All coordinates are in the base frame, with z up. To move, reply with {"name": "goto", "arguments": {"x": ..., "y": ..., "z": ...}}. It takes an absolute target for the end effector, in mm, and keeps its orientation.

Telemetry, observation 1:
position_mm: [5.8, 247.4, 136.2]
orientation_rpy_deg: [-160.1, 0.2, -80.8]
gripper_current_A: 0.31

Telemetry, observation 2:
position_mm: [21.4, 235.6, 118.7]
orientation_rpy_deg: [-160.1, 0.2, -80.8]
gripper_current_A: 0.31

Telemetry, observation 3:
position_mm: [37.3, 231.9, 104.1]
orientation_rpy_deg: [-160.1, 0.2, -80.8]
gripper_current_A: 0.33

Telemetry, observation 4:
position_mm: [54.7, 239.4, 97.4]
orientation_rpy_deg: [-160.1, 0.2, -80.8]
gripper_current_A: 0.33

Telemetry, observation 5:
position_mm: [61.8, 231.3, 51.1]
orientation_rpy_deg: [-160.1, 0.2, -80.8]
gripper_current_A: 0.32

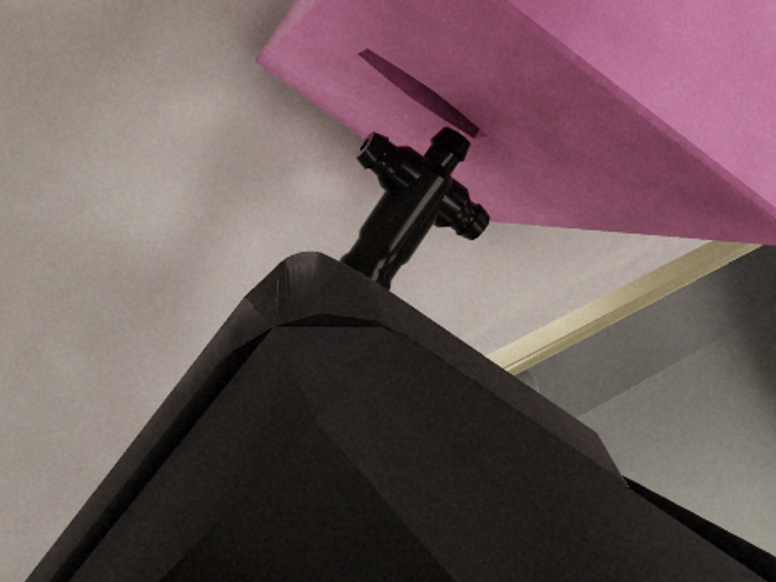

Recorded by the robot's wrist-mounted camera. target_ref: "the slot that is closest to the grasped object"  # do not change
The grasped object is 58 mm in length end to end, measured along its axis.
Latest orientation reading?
[-160.1, 0.2, -80.8]
